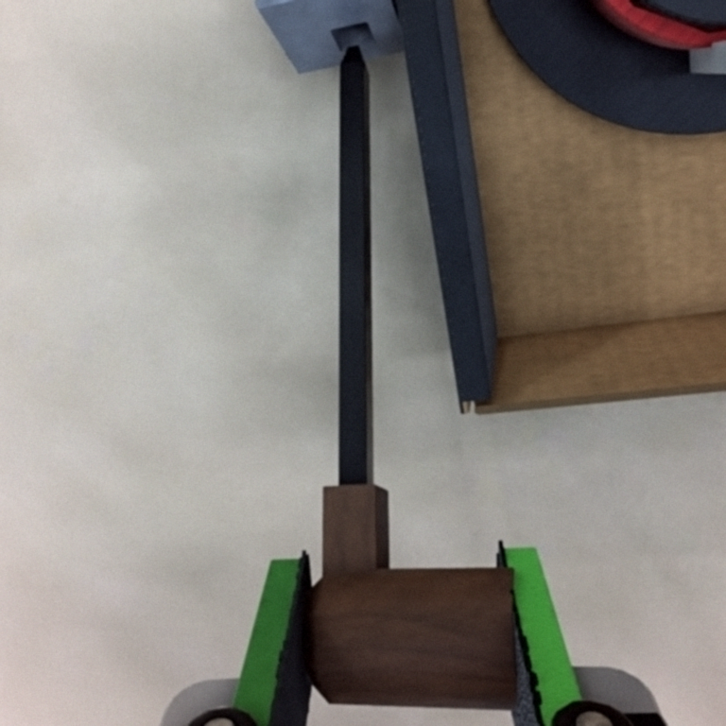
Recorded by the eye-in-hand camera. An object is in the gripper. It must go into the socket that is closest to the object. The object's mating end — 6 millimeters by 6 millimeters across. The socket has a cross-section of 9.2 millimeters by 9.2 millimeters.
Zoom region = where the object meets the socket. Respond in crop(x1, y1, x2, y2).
crop(220, 0, 440, 220)
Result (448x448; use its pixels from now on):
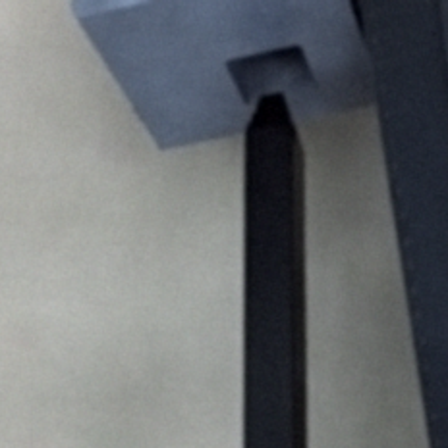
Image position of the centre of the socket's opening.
[271, 75]
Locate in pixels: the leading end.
[274, 100]
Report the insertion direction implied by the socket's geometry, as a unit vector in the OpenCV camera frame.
[-0.07, -0.98, 0.18]
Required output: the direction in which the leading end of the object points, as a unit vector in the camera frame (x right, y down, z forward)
[-0.01, -0.96, 0.28]
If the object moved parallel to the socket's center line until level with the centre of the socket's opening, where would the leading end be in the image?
[273, 87]
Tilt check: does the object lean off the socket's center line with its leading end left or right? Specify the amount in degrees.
right, 4 deg
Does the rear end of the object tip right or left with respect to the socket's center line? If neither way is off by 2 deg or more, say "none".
left
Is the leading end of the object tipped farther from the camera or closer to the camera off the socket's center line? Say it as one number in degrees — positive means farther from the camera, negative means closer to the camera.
+6
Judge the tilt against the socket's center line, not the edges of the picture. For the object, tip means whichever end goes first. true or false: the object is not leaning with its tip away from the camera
false
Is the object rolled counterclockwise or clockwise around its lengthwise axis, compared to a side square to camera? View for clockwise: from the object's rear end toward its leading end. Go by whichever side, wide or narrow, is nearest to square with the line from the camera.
counterclockwise
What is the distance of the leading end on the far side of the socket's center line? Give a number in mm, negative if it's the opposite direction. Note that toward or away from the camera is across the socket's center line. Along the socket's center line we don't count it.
+2.4
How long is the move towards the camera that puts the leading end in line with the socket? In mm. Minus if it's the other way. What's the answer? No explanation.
+2.4
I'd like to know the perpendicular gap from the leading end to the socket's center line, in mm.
2.4 mm
